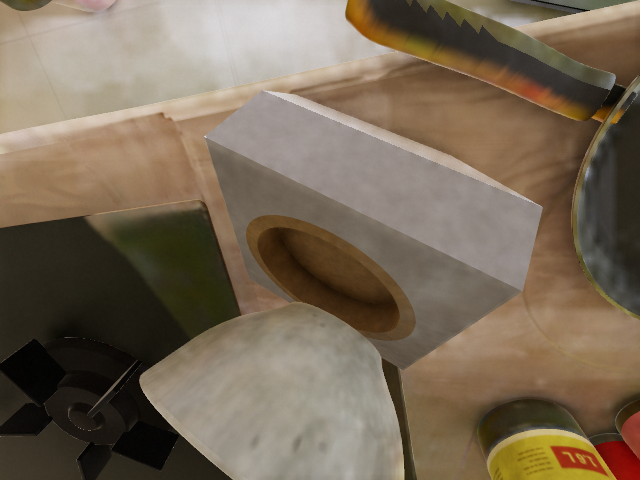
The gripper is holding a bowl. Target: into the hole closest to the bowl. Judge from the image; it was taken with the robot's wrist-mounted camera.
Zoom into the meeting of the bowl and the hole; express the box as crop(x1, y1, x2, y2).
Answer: crop(190, 100, 570, 480)
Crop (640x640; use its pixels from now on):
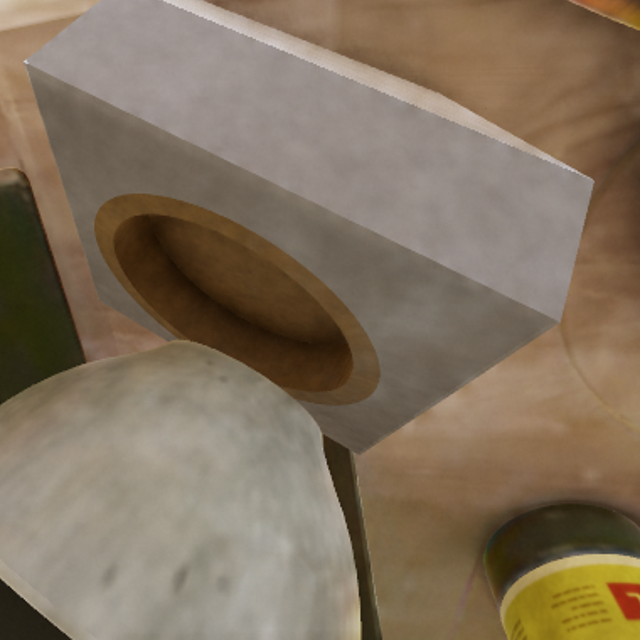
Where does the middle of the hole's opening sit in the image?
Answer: (224, 311)
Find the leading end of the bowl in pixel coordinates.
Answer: (240, 392)
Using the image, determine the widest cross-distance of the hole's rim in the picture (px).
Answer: 276 px
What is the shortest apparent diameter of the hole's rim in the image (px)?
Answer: 109 px
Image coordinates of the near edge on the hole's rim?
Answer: (252, 250)
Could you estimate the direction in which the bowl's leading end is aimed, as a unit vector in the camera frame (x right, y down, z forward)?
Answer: [0.51, -0.73, 0.46]
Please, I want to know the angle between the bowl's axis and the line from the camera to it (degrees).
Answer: 75 degrees
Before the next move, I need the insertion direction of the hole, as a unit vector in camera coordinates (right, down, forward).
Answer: [0.51, -0.71, 0.49]
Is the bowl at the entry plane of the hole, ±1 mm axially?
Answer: No
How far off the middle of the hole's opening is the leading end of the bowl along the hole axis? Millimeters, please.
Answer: 23 mm
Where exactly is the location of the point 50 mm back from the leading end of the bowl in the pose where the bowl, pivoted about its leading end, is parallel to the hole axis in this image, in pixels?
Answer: (137, 575)
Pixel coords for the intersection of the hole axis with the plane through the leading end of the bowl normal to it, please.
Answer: (186, 370)
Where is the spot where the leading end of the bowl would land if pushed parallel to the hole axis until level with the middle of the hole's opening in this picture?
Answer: (277, 328)
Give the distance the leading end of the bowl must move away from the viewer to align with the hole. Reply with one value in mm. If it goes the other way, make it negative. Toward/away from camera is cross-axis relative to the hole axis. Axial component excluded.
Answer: 11
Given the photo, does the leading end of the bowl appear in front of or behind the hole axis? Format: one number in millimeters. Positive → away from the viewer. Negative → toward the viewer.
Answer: -11
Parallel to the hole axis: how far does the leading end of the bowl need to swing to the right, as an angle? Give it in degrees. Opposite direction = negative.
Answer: 0
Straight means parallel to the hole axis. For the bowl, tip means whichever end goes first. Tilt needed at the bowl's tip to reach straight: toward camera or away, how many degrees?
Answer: Away, 2°
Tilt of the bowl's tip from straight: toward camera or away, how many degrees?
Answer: Toward, 2°
